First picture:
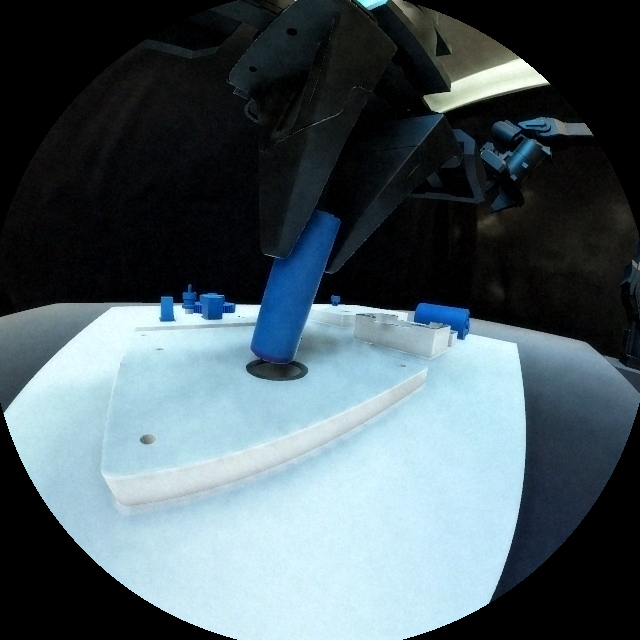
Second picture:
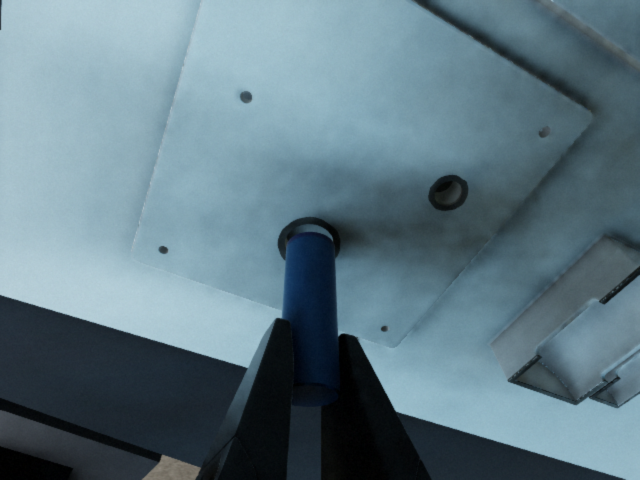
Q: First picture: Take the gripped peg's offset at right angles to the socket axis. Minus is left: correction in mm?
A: 2.1 mm

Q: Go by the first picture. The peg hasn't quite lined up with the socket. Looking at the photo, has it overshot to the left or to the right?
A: It has overshot to the left.

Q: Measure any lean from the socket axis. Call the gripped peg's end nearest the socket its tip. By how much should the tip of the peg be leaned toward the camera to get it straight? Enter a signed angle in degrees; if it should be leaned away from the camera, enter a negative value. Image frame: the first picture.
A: 9°

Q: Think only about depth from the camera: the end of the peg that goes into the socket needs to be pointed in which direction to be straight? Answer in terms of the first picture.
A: Toward the camera

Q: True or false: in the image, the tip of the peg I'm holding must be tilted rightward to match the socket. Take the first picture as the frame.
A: True

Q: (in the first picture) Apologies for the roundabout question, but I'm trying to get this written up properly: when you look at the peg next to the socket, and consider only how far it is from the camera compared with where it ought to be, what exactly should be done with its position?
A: Move it closer to the camera

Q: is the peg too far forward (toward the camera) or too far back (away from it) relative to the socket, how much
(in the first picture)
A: too far back, 1.9 mm
